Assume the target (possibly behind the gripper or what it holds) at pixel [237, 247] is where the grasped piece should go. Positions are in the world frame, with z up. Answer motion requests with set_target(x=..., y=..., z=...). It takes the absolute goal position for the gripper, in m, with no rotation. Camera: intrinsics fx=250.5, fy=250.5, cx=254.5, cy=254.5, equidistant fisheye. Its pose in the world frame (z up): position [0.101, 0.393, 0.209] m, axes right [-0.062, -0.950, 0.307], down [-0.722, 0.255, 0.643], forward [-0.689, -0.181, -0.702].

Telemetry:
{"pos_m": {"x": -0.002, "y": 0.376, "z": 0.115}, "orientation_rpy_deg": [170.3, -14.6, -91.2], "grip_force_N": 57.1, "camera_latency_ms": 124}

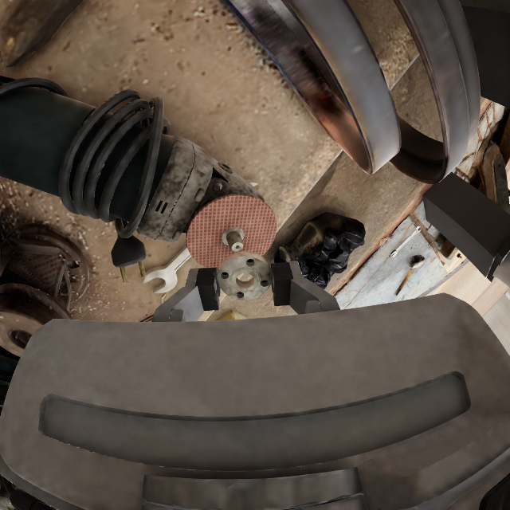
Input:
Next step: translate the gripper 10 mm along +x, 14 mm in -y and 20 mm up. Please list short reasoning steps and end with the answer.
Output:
Now at {"x": -0.002, "y": 0.376, "z": 0.115}
Move by {"x": 0.010, "y": -0.014, "z": 0.020}
x: -0.002 + 0.010 = 0.008
y: 0.376 - 0.014 = 0.362
z: 0.115 + 0.020 = 0.135
Answer: set_target(x=0.008, y=0.362, z=0.135)

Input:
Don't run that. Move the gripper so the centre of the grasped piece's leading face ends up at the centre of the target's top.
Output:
set_target(x=-0.004, y=0.373, z=0.088)
